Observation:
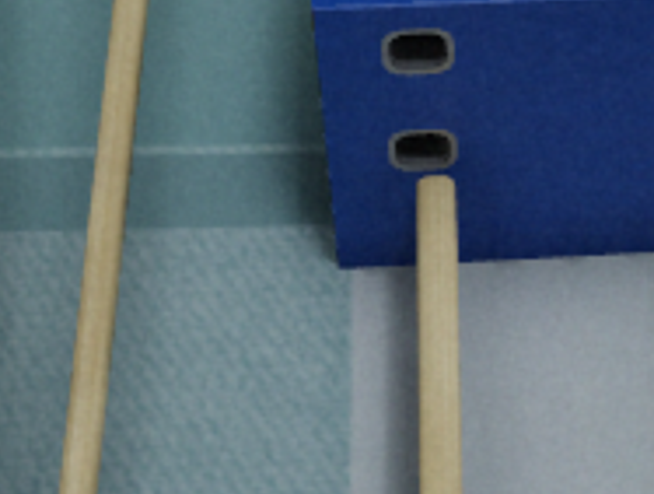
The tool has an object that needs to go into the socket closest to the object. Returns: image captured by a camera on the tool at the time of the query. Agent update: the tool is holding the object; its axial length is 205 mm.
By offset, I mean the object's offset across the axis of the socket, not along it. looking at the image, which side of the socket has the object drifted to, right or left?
right
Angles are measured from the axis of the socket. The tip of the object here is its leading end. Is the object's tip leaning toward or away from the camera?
It's leaning away from the camera.
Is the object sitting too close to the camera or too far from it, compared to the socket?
Too far
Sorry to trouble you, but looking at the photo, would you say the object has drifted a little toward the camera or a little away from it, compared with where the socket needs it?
away
